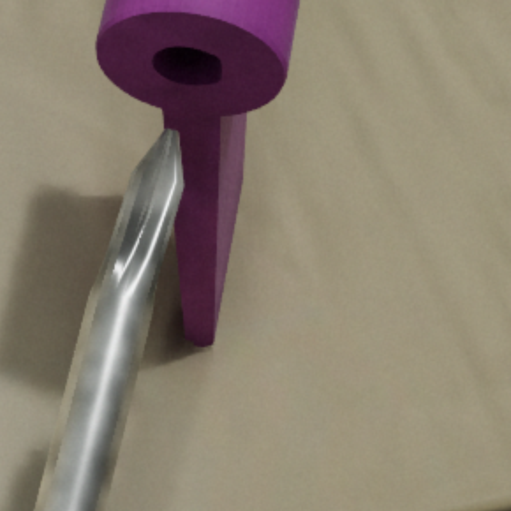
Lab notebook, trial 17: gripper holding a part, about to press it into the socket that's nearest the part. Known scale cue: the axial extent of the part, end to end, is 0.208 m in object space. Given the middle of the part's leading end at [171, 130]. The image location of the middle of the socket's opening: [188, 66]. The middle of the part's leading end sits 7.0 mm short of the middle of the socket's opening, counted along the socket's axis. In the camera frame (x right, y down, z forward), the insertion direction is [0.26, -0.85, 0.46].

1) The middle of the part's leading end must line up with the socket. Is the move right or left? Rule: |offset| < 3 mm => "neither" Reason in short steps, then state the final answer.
Leading end at [171, 130], socket at [188, 66]
Gap along the axis ≈ 7.0 mm
Pushed straight in, it lands at [184, 65]
Its miss has a component of 4.3 px left
Scale that way ≈ 11.26 px/mm
Offset = 4.3 / 11.26 = 0.4 mm
Answer: neither

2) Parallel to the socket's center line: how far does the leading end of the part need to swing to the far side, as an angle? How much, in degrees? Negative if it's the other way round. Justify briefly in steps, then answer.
If it were straight, the part would be seen about 60° from end-on
It's seen about 72° from end-on
Its rear end leans 72 - 60 = 12° to the far side, so its leading end points to the near side
Answer: +12

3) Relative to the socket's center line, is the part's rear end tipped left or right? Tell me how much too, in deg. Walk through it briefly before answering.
Leading end at [171, 130]
20 mm back along its center line: [116, 348]
If it were straight, that would be at [128, 336]
The difference has a component of 10.3 px left
At about 12.13 px/mm, that's 10.3 / 12.13 = 0.8 mm
Its rear end leans asin(0.8 / 20) = 2° that way, so its leading end points right
Answer: 2° left
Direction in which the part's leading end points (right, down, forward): [0.28, -0.92, 0.26]
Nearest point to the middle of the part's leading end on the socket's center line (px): [175, 132]
